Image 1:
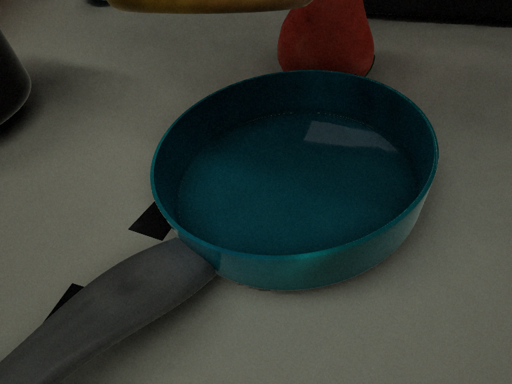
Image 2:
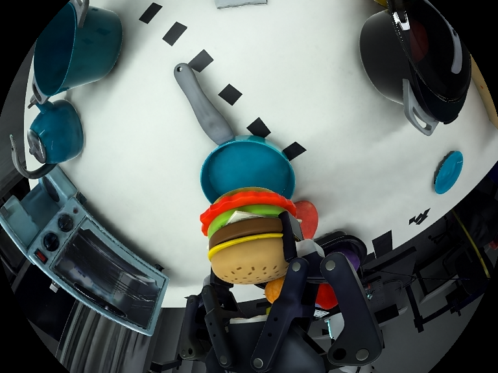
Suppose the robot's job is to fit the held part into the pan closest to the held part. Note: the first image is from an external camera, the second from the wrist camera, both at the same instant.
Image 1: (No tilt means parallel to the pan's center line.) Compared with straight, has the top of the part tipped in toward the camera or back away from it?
It has tipped 15.7 degrees back away from the camera.

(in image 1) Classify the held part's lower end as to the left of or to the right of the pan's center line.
Left
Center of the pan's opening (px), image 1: (285, 141)
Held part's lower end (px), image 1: (214, 8)
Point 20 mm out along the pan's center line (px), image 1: (280, 99)
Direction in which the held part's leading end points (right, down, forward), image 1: [0.01, 0.87, 0.50]
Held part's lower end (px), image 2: (246, 207)
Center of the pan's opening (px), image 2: (246, 185)
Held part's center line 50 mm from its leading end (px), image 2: (256, 262)
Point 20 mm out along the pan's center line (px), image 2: (245, 196)
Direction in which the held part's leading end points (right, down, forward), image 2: [-0.15, -0.75, 0.65]
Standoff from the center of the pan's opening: 55.8 mm
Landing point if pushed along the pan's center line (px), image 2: (250, 174)
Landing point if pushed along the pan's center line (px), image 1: (246, 148)

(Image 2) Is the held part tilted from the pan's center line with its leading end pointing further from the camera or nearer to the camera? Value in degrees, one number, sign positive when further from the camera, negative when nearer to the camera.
-12.2

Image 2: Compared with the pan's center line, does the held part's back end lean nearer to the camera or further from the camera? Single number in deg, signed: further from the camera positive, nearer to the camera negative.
12.2

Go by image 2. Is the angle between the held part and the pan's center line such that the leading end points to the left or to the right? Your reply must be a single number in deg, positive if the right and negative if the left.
-13.6

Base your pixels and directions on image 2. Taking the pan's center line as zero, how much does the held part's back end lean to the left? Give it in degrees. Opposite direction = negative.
-13.6

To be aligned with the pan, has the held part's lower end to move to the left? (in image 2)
Yes

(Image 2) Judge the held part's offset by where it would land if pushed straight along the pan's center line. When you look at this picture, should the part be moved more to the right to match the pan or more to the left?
left
